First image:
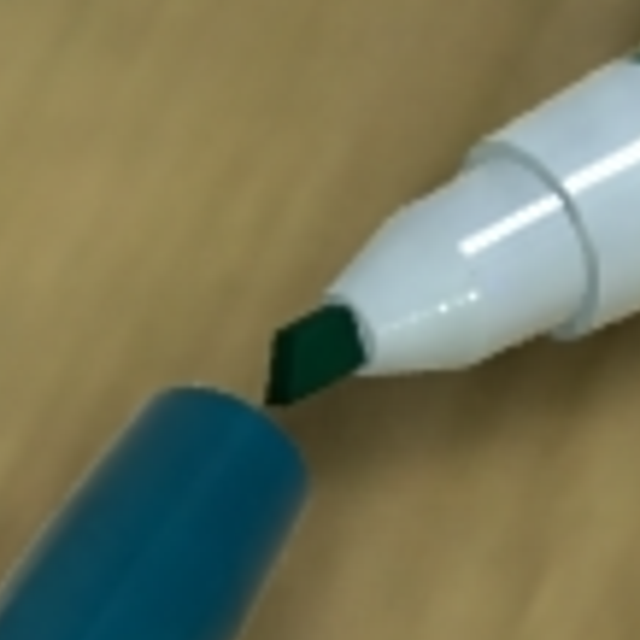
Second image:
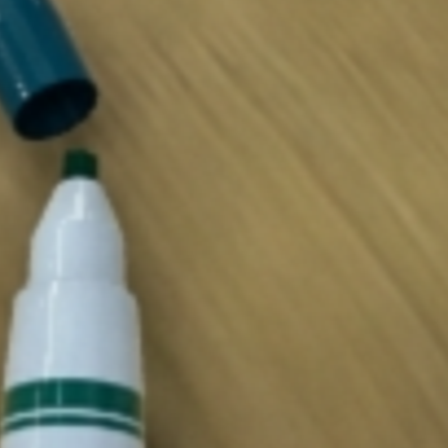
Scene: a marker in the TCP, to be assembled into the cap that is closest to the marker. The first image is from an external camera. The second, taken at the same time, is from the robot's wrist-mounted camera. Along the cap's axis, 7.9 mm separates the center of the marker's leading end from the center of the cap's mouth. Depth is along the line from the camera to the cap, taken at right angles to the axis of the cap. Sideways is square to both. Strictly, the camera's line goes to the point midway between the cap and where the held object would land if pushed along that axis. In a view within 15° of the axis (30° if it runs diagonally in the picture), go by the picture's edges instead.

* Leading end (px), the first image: [269, 388]
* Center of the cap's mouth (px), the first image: [220, 463]
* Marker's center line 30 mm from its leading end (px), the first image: [588, 222]
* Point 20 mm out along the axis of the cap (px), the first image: [335, 289]
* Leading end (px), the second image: [77, 148]
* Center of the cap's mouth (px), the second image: [56, 110]
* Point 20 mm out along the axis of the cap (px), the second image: [115, 217]
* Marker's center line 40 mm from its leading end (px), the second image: [67, 423]
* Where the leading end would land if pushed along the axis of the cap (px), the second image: [55, 108]
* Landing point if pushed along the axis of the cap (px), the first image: [223, 458]

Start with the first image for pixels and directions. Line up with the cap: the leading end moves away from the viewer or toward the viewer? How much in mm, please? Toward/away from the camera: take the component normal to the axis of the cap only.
Away, 1 mm

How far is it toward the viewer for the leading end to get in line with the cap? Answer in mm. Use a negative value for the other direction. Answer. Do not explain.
-1

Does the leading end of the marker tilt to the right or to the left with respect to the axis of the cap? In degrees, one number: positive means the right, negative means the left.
-25
